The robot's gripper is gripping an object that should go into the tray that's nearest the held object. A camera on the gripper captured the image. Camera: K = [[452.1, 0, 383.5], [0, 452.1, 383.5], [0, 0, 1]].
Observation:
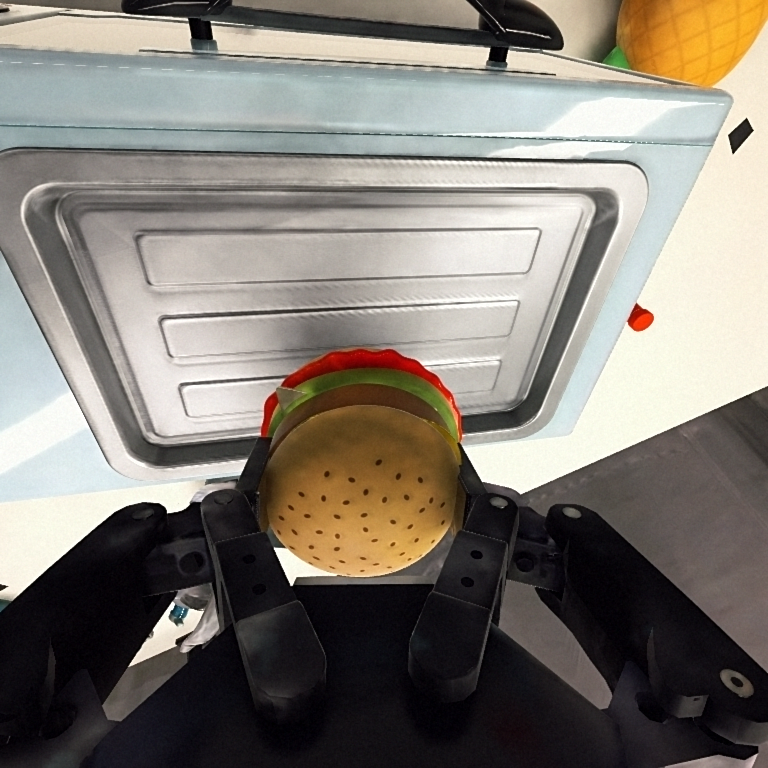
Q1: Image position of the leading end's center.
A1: (359, 417)

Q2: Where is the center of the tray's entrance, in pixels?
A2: (357, 343)

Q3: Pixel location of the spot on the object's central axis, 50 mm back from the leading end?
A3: (360, 507)

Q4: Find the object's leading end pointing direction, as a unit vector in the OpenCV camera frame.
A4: [-0.05, -0.52, 0.85]

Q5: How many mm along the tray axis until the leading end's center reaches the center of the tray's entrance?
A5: 25.0 mm

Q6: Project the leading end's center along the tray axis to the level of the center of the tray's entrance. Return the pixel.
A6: (350, 379)

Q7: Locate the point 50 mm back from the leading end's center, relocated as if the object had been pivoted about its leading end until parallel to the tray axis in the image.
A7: (383, 522)

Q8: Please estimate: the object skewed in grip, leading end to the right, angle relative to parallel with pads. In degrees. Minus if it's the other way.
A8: 0

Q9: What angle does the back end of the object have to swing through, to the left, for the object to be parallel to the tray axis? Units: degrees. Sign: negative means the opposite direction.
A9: -7

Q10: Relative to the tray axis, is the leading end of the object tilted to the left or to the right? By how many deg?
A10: Right, 7 degrees

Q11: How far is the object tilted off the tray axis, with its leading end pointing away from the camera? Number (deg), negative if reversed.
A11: 12

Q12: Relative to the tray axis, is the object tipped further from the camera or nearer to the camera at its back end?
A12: Nearer

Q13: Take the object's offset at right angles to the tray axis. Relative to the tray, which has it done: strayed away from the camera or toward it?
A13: away

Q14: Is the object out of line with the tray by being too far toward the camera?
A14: No
